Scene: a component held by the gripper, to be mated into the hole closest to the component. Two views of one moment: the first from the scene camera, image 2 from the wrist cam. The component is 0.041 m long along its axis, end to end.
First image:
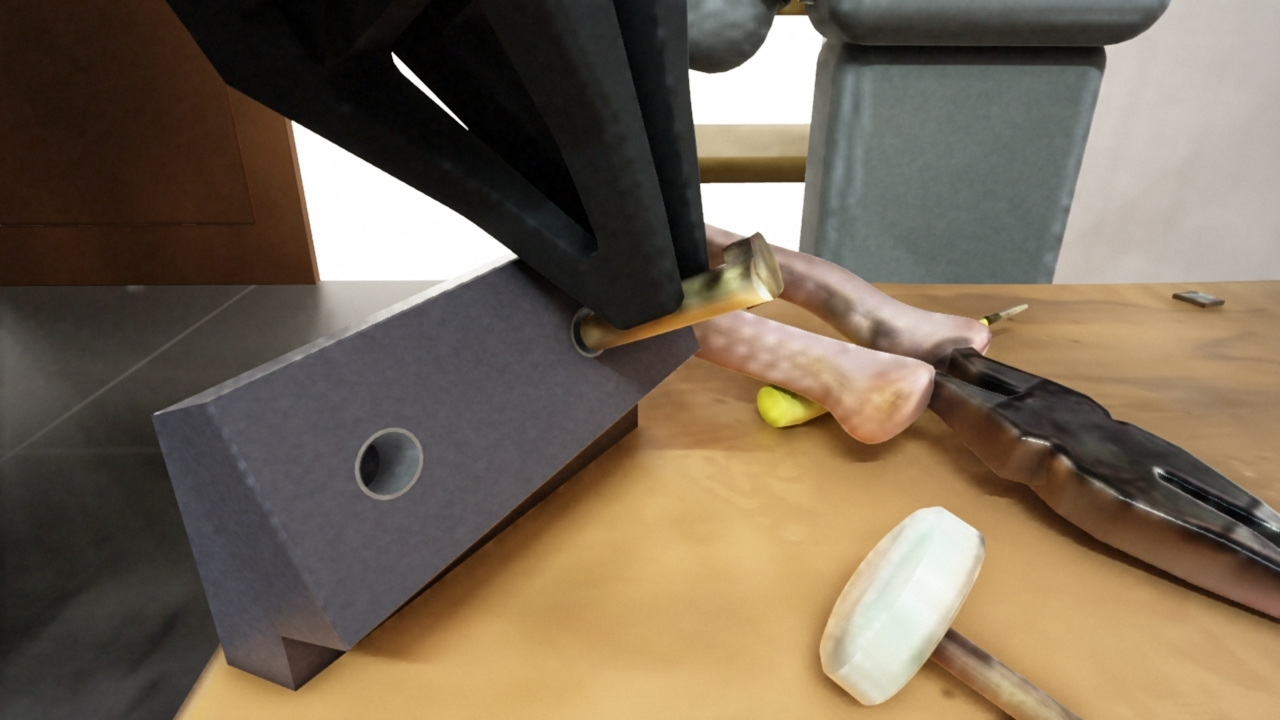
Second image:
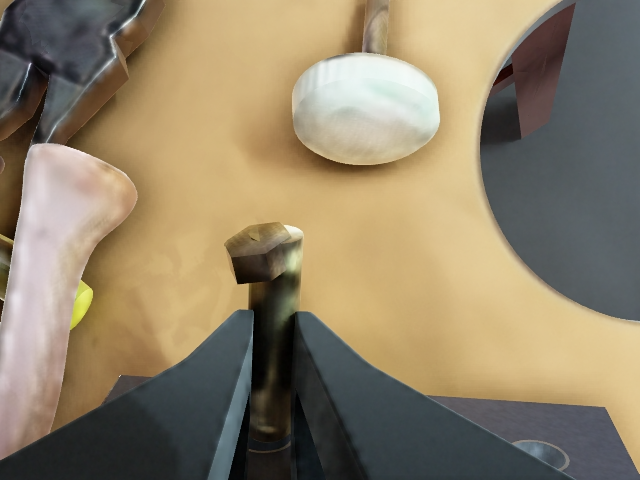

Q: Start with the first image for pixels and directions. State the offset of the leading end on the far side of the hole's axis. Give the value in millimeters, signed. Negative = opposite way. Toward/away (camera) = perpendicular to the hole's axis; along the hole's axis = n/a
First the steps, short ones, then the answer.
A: The first image: leading end at (592, 332), hole at (590, 331)
The second image: leading end at (267, 432), hole at (263, 436)
Let g be the gap along the axis, d the offset away from the first image's camera, and s the offset downward in the first image
s ≈ 0.2 mm
In the first image it looks 0.3 mm out along the axis: 0.74 g + 0.67 d = 0.3
In the second image it looks 0.7 mm across the axis (right is positive): -0.92 d + 0.38 s = 0.7
Solving: g = 1.0 mm, d = -0.7 mm
Final answer: -0.7

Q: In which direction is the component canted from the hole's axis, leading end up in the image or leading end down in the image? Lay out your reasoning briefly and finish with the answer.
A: Leading end at (592, 332)
30 mm back along its center line: (716, 292)
If it were straight, that would be at (723, 304)
The difference has a component of 13.6 px up in the image
At about 6.02 px/mm, that's 13.6 / 6.02 = 2.3 mm
Its back end leans asin(2.3 / 30) = 4° that way, so its leading end points down in the image
Final answer: Down

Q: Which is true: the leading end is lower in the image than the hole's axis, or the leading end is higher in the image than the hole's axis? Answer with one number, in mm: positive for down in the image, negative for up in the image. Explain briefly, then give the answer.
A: Leading end at (592, 332), hole at (590, 331)
Gap along the axis ≈ 1.0 mm
Pushed straight in, it lands at (588, 332)
Its miss has a component of 1.1 px down in the image
Scale that way ≈ 5.16 px/mm
Offset = 1.1 / 5.16 = 0.2 mm
Final answer: 0.2

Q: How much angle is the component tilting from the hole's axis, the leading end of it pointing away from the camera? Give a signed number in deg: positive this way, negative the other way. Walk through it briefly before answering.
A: Leading end at (592, 332)
30 mm back along its center line: (716, 292)
If it were straight, that would be at (723, 304)
The difference has a component of 4.0 px toward the camera
At about 3.17 px/mm, that's 4.0 / 3.17 = 1.3 mm
Its back end leans asin(1.3 / 30) = 2° that way, so its leading end points away from the camera
Final answer: 2
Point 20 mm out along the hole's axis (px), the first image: (672, 313)
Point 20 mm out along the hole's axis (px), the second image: (264, 339)
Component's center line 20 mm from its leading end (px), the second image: (269, 339)
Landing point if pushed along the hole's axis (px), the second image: (267, 436)

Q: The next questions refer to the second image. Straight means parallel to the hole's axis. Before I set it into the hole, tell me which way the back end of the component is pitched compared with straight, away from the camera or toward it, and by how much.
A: Toward the camera by 5°

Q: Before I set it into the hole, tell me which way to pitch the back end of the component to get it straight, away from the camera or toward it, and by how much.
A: Away from the camera by 5°
